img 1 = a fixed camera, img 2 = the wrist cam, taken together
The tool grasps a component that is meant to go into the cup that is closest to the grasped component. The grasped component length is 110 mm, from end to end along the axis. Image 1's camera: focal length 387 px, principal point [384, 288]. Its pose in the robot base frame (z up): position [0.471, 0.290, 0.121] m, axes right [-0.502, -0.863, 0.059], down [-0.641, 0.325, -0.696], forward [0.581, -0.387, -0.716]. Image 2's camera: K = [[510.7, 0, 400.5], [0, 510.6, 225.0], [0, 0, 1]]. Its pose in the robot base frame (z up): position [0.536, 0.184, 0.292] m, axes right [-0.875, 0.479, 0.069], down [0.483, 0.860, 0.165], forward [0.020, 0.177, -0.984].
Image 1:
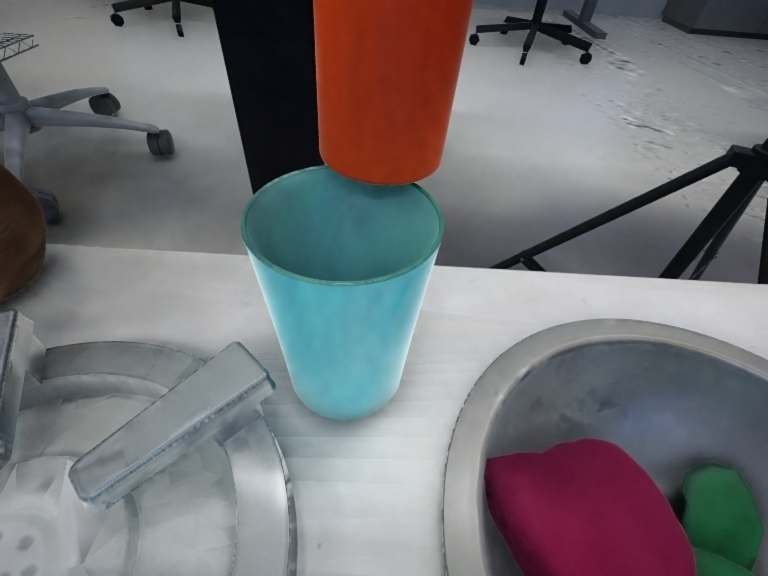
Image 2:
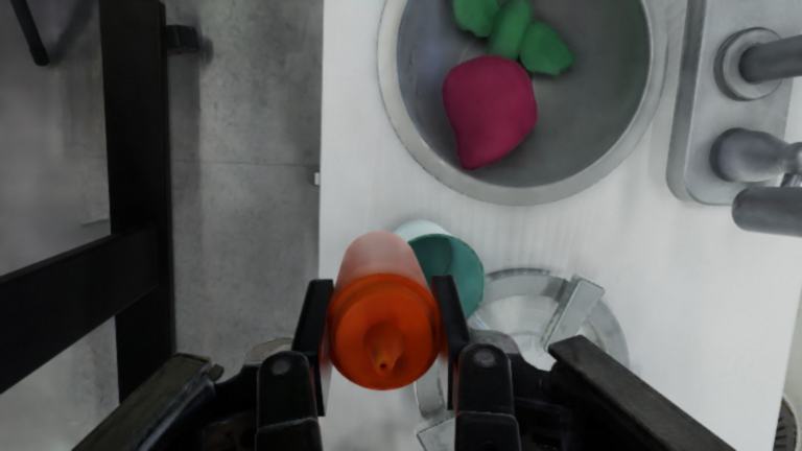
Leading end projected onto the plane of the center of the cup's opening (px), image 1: [380, 162]

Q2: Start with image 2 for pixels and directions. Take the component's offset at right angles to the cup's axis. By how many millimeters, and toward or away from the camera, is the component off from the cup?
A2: 16 mm toward the camera.

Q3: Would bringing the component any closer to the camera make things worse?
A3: Yes
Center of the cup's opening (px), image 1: [344, 213]
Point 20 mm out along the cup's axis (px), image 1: [343, 130]
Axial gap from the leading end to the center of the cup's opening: 2 mm
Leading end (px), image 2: [379, 267]
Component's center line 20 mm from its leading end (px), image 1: [386, 78]
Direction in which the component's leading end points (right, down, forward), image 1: [-0.08, 0.70, 0.70]
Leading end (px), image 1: [380, 156]
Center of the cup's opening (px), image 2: [435, 284]

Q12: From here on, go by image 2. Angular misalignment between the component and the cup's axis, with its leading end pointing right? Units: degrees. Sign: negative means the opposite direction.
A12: 0.4

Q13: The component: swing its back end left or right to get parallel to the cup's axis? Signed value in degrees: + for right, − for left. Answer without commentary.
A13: 0.4
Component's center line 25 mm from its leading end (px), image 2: [380, 281]
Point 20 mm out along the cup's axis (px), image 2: [441, 297]

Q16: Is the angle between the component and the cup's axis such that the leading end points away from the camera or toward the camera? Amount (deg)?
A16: 1.4° away
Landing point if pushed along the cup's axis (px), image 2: [379, 266]

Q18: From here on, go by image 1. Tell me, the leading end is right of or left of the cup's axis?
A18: Right

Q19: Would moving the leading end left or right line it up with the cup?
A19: Left

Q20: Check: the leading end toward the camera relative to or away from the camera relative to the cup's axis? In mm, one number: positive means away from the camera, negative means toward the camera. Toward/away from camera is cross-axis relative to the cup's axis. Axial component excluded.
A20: 25

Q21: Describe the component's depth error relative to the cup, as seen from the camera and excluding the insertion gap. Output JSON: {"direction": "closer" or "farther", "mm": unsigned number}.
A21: {"direction": "farther", "mm": 25}
